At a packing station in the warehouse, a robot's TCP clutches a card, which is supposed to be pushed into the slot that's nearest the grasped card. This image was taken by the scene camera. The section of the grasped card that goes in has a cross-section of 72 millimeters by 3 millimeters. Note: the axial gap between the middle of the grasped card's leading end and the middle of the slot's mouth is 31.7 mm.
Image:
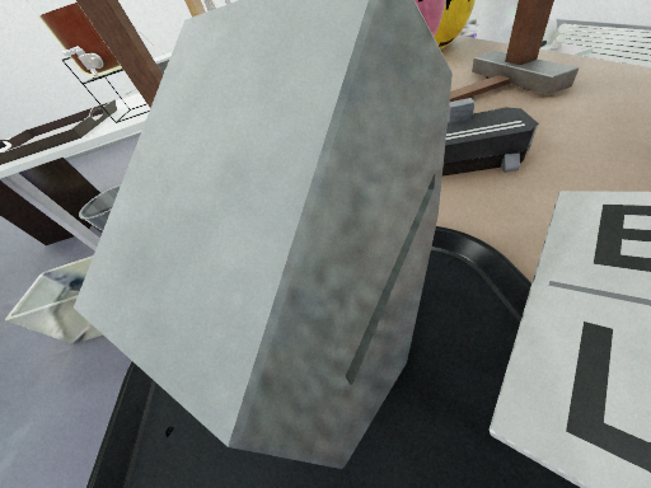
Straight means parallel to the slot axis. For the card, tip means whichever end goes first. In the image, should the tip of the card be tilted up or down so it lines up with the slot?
up
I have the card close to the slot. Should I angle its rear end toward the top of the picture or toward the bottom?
Bottom
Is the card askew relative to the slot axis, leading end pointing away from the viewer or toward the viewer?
Away
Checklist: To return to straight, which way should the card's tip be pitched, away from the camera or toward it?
The tip should be pitched 15° toward the camera.
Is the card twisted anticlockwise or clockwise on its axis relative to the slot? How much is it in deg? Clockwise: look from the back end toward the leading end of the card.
0 deg
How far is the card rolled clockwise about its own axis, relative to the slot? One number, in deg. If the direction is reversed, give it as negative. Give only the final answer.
0
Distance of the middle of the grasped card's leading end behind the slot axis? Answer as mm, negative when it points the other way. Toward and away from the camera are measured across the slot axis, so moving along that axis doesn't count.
1
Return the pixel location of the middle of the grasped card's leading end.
(532,283)
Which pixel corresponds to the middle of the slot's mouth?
(402,255)
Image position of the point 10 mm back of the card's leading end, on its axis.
(590,295)
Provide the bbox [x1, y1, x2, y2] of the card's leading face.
[489, 191, 558, 433]
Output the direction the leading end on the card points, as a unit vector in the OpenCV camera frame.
[-0.70, -0.15, 0.69]
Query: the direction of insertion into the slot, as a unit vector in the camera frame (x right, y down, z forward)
[-0.85, -0.21, 0.48]
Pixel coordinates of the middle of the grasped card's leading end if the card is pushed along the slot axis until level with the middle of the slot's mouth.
(403,253)
